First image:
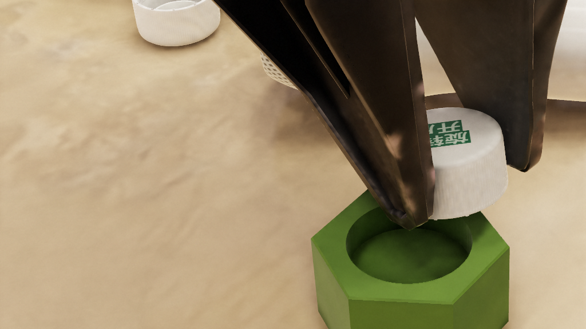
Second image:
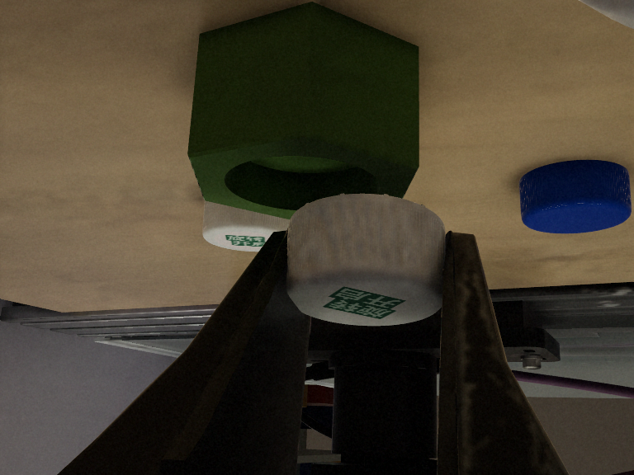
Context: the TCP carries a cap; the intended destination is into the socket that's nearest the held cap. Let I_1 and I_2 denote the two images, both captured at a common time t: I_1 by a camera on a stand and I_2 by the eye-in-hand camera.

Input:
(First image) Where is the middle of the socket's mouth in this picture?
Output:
(408, 240)

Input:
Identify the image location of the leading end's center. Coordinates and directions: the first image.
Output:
(447, 187)

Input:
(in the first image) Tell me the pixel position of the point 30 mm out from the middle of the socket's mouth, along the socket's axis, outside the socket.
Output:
(404, 144)

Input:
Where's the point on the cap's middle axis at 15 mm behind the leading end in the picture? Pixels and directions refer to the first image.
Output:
(440, 135)

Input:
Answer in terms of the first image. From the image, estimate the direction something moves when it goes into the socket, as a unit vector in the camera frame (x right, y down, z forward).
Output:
[0.09, 0.79, 0.60]

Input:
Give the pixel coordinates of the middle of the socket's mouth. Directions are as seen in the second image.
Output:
(302, 186)

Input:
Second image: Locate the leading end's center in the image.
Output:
(366, 229)

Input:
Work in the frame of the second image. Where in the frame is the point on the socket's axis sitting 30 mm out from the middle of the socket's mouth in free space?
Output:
(295, 333)

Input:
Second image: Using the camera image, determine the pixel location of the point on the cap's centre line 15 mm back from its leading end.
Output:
(363, 302)

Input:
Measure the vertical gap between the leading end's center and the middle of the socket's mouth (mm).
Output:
10 mm

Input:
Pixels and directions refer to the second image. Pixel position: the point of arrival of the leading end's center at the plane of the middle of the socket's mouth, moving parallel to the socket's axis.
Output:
(367, 182)

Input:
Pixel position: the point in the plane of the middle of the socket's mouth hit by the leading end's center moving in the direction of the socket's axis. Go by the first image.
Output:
(448, 217)

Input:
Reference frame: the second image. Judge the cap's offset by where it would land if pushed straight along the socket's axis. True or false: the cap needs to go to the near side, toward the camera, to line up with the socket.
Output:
False

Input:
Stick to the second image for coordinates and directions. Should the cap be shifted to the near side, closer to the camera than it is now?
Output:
No

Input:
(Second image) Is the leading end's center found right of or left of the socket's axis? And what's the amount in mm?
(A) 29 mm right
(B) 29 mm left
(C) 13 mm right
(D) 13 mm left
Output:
C

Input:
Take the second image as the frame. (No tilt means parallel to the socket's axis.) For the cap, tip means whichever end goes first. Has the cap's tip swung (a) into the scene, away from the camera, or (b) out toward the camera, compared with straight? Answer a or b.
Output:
a

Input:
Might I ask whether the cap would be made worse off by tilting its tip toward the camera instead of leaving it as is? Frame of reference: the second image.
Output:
No

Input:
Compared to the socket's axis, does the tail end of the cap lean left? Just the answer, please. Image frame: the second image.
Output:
Yes

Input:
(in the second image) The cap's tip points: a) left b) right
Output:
b

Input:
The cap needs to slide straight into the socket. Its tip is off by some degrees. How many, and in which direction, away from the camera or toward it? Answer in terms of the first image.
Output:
7 degrees, toward the camera.

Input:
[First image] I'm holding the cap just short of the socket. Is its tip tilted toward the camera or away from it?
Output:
Toward the camera.
